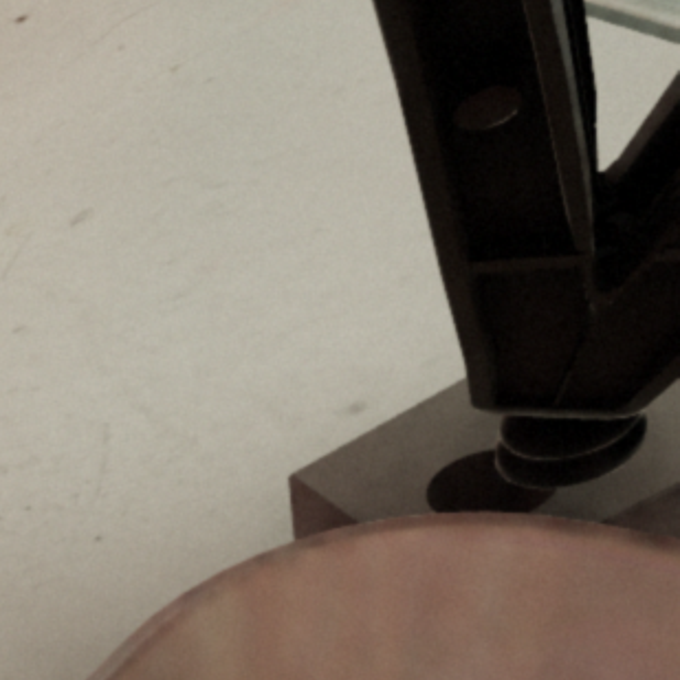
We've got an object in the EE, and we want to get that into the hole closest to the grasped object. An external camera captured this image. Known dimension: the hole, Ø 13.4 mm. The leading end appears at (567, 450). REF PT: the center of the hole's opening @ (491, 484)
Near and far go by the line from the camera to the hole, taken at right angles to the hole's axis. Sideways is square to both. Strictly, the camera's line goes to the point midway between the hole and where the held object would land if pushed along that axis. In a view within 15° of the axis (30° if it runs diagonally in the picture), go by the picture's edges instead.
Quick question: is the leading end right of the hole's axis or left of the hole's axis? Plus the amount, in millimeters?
6.7 mm right
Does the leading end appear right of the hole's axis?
Yes
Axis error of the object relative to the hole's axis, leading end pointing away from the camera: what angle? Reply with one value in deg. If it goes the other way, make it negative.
-0.1
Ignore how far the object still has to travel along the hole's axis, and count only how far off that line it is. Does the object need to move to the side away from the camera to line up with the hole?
Yes
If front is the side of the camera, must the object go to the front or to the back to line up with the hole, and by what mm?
To the back, 6.4 mm.
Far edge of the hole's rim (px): (496, 448)
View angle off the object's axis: 52.7 degrees
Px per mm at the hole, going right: 10.1
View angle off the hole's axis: 51.4 degrees
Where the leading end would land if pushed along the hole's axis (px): (557, 515)
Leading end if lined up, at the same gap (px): (497, 422)
